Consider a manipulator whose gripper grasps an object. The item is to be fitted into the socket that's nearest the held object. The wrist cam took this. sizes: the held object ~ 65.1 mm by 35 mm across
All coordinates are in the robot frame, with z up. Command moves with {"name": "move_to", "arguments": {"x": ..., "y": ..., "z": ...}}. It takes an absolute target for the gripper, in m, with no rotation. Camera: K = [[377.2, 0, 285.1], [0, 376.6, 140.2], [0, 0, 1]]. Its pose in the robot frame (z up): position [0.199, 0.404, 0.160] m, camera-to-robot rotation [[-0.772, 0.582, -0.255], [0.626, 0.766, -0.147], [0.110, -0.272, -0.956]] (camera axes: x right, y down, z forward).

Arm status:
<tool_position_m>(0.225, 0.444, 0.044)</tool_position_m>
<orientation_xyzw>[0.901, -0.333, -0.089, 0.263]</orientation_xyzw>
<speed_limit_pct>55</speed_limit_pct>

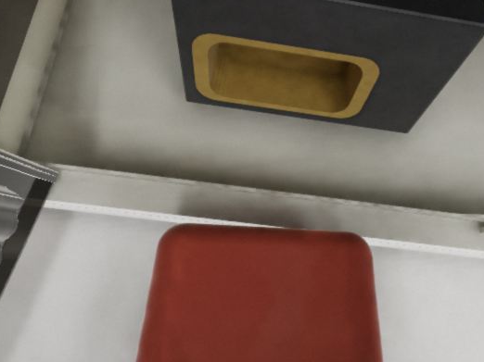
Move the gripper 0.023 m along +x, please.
{"name": "move_to", "arguments": {"x": 0.248, "y": 0.444, "z": 0.044}}

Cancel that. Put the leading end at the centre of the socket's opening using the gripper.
{"name": "move_to", "arguments": {"x": 0.176, "y": 0.396, "z": 0.020}}
